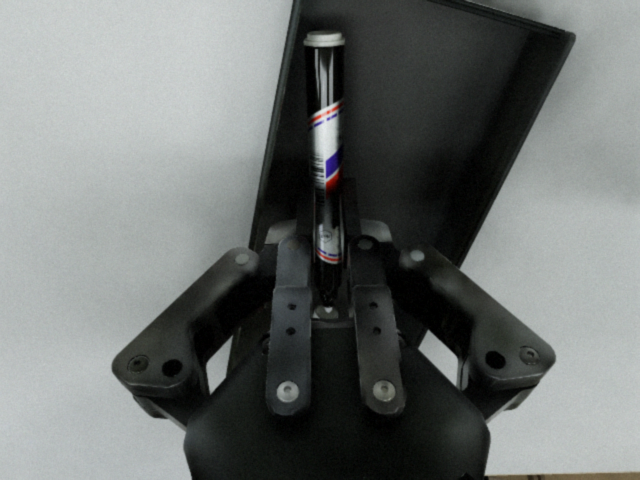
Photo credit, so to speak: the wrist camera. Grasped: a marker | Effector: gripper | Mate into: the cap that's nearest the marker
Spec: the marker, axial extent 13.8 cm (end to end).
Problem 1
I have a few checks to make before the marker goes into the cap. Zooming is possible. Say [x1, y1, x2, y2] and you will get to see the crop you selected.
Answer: [270, 250, 370, 350]
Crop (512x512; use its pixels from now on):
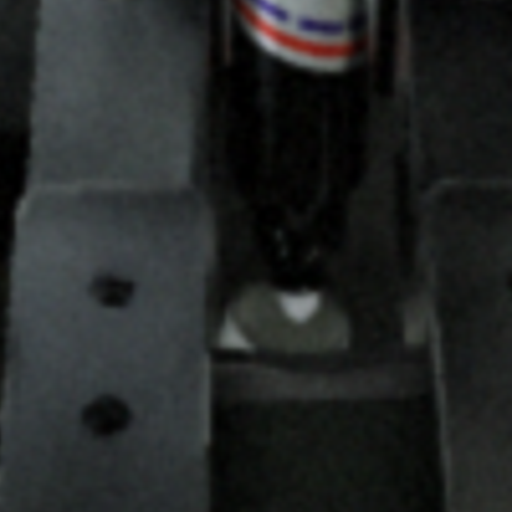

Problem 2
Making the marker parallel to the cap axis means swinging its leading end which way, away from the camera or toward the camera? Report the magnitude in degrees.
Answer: toward, 3 degrees

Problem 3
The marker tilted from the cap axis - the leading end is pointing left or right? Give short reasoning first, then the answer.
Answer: Leading end at (299, 317)
30 mm back along its center line: (296, 90)
If it were straight, that would be at (371, 96)
The difference has a component of 73.3 px left
At about 10.07 px/mm, that's 73.3 / 10.07 = 7.3 mm
Its tail end leans asin(7.3 / 30) = 14° that way, so its leading end points right
Answer: right

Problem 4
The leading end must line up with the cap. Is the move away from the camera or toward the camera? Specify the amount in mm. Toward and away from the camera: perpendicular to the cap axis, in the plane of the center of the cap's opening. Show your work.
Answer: Leading end at (299, 317), cap at (289, 317)
Gap along the axis ≈ 4.7 mm
Pushed straight in, it lands at (289, 349)
Its miss has a component of 30.4 px toward the camera
Scale that way ≈ 6.09 px/mm
Offset = 30.4 / 6.09 = 5.0 mm
Answer: away, 5.0 mm

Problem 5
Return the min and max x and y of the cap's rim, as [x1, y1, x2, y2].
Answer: [238, 281, 340, 355]

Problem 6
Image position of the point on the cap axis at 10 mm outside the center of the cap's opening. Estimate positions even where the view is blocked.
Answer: (311, 249)
